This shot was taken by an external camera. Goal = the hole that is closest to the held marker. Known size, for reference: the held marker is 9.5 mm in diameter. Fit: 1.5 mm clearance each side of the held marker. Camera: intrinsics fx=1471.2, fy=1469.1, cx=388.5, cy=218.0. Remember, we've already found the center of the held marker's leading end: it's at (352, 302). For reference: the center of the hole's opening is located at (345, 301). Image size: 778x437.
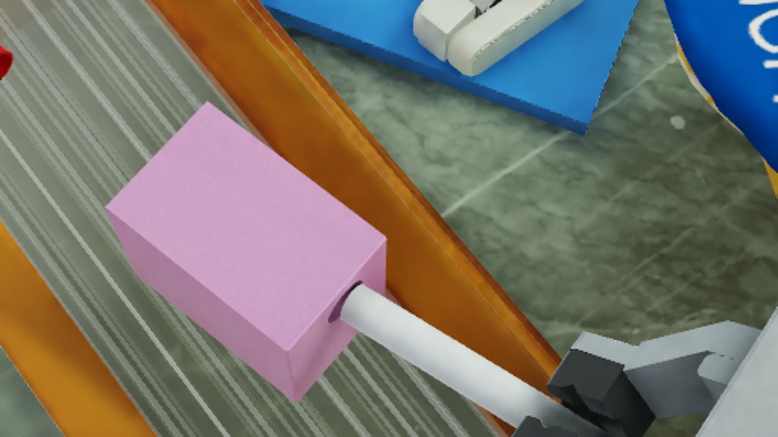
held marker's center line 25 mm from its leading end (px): (442, 357)
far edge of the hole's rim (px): (349, 305)
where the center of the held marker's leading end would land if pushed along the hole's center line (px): (346, 297)
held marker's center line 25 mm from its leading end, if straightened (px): (437, 368)
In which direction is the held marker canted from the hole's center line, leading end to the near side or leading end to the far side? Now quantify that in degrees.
7° to the far side
